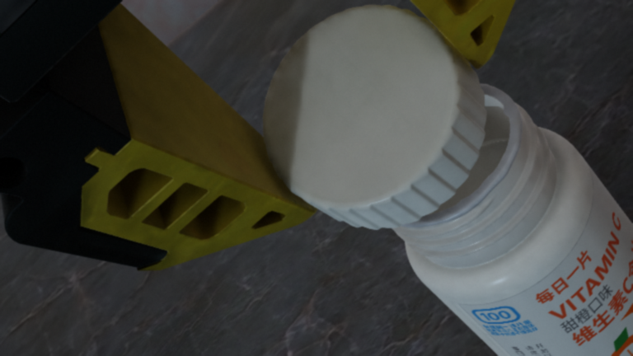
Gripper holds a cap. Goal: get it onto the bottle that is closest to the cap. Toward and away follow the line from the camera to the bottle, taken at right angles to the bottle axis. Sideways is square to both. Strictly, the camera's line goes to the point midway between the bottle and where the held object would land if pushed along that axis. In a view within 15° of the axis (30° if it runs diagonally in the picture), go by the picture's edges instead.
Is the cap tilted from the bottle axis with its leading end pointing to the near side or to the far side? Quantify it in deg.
Far side, 24 deg

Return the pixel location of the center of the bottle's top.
(441, 151)

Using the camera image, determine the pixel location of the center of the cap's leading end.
(386, 128)

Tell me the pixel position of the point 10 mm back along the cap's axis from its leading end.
(366, 112)

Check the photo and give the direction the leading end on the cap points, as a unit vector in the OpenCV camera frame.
[0.45, 0.27, 0.85]

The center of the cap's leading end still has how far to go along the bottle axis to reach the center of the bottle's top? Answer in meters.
0.0127 m

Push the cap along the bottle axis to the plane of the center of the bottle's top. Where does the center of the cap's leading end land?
(420, 164)

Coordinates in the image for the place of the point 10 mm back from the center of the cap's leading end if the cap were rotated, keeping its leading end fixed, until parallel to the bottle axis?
(358, 98)

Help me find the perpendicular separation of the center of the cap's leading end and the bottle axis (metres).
0.0051 m

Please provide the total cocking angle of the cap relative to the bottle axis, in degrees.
24 deg
